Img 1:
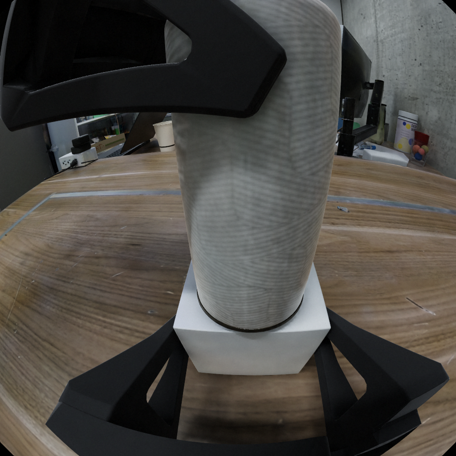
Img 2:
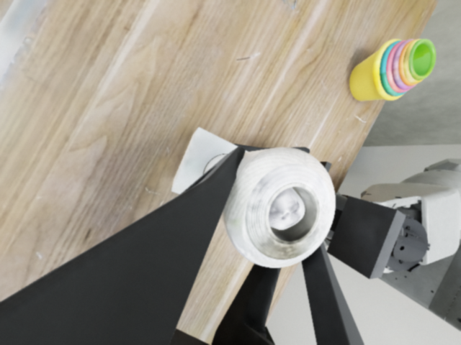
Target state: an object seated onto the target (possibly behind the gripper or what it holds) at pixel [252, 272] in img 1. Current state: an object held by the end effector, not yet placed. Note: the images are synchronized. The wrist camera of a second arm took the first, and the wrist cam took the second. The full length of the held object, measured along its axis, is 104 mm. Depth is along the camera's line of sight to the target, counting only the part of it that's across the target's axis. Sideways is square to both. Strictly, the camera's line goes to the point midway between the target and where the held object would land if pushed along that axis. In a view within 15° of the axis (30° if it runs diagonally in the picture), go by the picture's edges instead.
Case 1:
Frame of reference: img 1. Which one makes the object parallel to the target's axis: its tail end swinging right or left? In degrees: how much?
1° left

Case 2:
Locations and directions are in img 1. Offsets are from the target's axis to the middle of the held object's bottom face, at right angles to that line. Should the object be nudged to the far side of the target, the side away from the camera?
Yes

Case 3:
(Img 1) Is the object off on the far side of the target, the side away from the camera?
No

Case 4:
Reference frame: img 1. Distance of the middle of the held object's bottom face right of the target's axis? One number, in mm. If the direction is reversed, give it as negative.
-0.7

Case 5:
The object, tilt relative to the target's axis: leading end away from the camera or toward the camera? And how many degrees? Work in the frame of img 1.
3° toward

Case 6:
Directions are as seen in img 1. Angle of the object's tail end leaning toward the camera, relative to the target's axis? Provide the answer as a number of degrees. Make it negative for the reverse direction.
-3
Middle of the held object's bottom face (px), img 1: (250, 286)
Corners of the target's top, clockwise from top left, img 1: (198, 232), (304, 232), (332, 328), (171, 327)
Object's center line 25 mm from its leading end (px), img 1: (252, 241)
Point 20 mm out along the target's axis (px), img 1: (253, 241)
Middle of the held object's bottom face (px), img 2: (226, 177)
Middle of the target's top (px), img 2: (216, 172)
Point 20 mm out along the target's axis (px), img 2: (221, 175)
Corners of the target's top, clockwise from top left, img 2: (198, 126), (256, 155), (231, 211), (170, 191)
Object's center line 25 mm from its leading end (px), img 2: (233, 181)
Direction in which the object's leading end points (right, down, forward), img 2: [-0.26, -0.10, 0.96]
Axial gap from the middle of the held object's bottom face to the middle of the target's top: 2.7 mm
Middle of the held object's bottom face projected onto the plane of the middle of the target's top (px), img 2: (225, 177)
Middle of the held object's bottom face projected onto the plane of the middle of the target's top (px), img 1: (250, 290)
